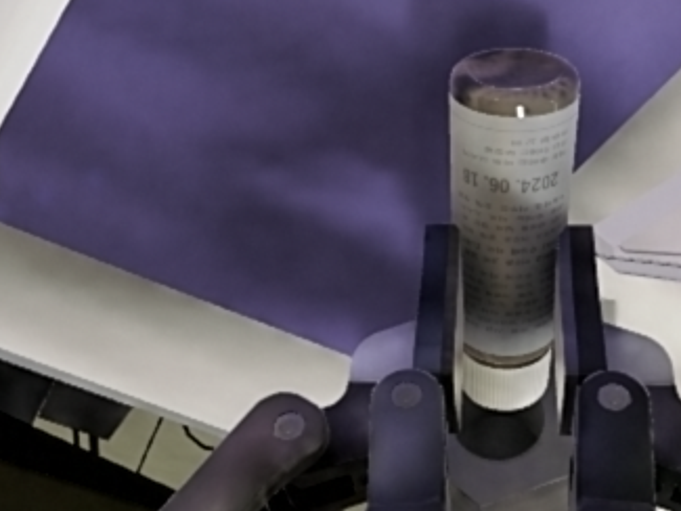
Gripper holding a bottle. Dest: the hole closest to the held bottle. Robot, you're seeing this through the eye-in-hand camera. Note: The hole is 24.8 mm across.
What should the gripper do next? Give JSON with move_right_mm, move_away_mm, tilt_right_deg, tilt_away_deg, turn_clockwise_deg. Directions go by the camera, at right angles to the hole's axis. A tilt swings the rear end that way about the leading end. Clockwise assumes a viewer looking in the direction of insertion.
{"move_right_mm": -1.8, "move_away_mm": 0.4, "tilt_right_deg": -2, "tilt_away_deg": -16, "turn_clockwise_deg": 0}
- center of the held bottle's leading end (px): [503, 380]
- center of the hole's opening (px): [497, 416]
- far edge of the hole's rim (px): [496, 375]
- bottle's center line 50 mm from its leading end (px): [510, 201]
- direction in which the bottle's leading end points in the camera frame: [0.00, 0.78, 0.63]
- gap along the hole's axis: 19.7 mm
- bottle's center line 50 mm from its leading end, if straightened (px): [501, 249]
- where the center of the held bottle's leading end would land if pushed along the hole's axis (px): [504, 417]
